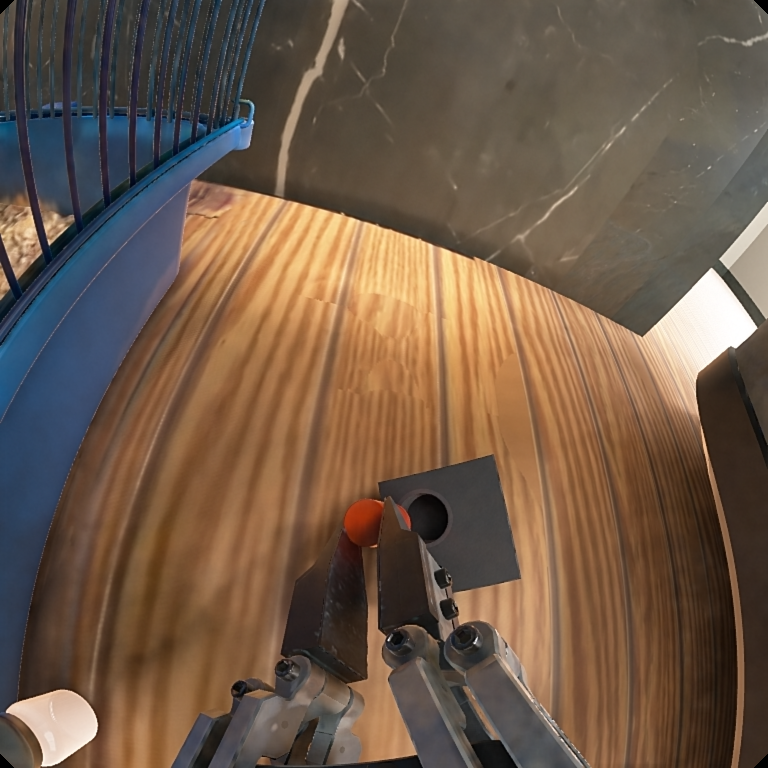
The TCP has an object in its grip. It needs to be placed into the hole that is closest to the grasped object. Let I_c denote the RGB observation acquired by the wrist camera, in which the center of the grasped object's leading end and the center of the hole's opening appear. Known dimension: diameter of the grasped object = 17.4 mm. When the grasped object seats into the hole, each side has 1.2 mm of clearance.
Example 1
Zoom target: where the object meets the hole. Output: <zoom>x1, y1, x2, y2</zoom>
<zoom>300, 410, 510, 620</zoom>
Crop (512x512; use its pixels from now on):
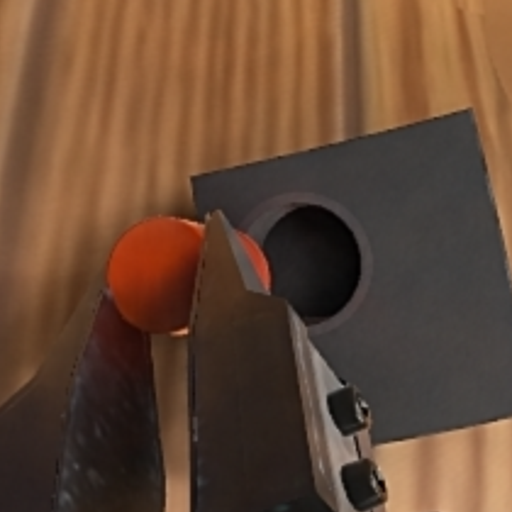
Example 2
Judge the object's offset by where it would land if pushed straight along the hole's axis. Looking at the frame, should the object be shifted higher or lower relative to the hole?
Higher
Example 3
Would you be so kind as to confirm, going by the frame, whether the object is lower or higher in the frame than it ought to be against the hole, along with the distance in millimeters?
Lower, 2.5 mm
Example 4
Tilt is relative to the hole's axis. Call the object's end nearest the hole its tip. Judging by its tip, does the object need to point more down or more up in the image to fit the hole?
up
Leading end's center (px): (217,280)
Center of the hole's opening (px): (298,264)
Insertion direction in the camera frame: [0.31, 0.30, 0.90]
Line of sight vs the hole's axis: 12°
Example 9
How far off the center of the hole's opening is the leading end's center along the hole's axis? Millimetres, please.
Hard to tell from nearly end-on: about 0 to 3 mm. A look from the side would settle it.
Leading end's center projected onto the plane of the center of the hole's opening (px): (218,280)
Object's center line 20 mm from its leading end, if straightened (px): (173,288)
